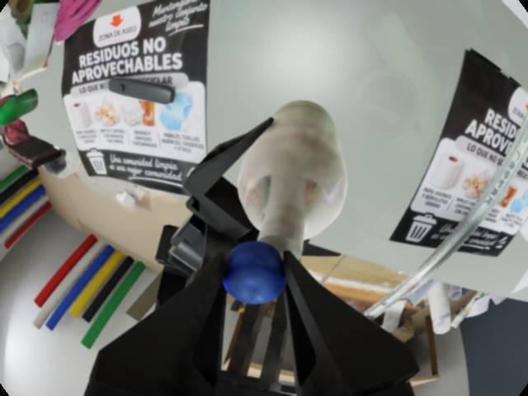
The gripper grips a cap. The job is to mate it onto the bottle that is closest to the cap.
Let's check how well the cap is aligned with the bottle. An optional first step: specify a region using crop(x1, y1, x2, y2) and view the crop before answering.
crop(200, 200, 340, 340)
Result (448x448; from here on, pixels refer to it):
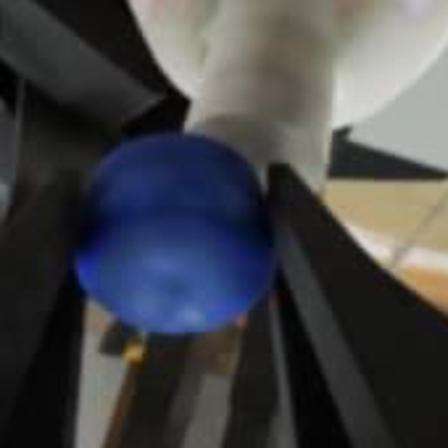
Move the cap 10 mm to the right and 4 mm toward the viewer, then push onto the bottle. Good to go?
No. Swing the cap's tail end 11° to the left and 20° away from the viewer, pivoting on its leading end. Then make that move, and slide it straight on.
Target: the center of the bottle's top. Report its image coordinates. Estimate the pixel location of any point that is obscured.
(251, 166)
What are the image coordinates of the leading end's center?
(175, 208)
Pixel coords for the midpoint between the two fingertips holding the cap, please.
(174, 194)
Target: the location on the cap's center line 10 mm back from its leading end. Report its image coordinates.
(175, 249)
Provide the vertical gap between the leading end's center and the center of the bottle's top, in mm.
9
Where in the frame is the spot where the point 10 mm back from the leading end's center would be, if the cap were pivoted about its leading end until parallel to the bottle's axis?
(158, 261)
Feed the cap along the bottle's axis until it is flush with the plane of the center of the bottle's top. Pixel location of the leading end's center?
(188, 166)
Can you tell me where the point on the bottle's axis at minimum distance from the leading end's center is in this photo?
(240, 210)
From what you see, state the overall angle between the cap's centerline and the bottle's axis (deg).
23
